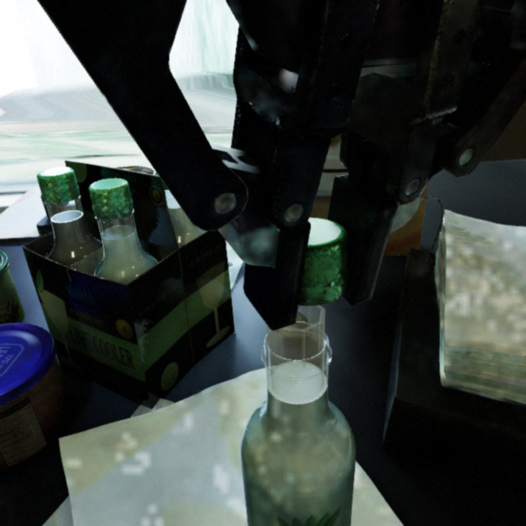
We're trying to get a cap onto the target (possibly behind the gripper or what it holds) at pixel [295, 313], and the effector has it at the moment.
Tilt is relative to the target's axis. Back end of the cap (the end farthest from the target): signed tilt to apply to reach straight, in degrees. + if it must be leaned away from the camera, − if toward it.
-2°
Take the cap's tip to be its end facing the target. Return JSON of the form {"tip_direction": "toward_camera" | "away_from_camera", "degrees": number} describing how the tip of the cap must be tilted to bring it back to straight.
{"tip_direction": "away_from_camera", "degrees": 2}
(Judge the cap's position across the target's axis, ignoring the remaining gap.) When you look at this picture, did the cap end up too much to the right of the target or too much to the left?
right
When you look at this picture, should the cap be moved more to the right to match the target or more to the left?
left
